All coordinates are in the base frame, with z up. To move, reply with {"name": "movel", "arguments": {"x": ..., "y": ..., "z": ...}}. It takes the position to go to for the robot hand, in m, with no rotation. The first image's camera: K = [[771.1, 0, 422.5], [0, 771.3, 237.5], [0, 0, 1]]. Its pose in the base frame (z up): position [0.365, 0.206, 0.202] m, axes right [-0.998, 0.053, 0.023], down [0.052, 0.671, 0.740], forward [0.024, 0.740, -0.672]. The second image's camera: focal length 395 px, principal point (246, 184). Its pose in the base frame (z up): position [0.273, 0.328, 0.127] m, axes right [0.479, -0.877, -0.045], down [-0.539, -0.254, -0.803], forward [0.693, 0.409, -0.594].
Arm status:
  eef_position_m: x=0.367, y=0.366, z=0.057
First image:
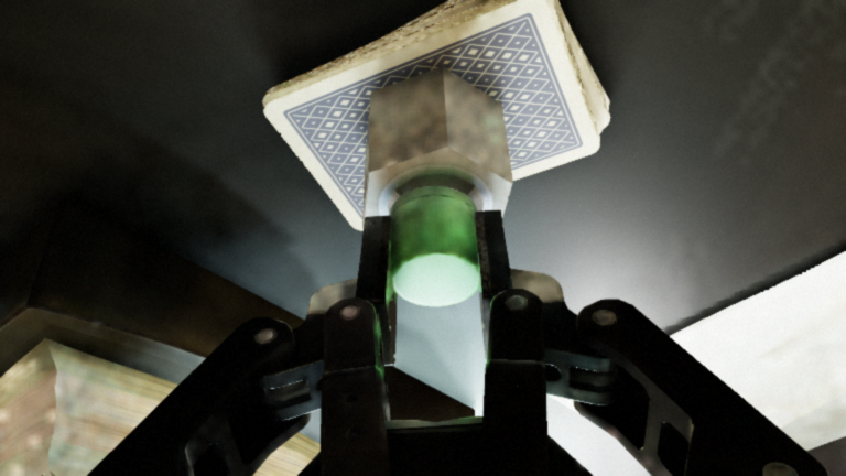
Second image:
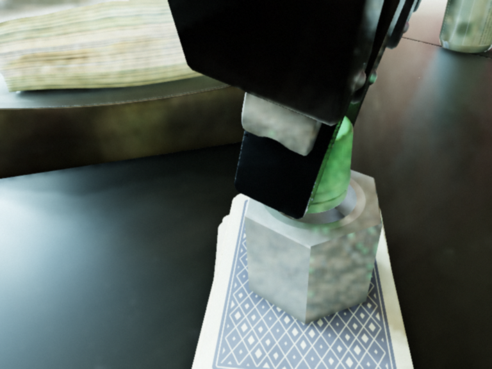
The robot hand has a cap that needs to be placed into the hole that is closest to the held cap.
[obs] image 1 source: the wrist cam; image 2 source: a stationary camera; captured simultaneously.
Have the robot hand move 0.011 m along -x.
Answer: {"name": "movel", "arguments": {"x": 0.356, "y": 0.366, "z": 0.057}}
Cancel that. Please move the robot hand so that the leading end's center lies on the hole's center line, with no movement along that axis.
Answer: {"name": "movel", "arguments": {"x": 0.366, "y": 0.364, "z": 0.057}}
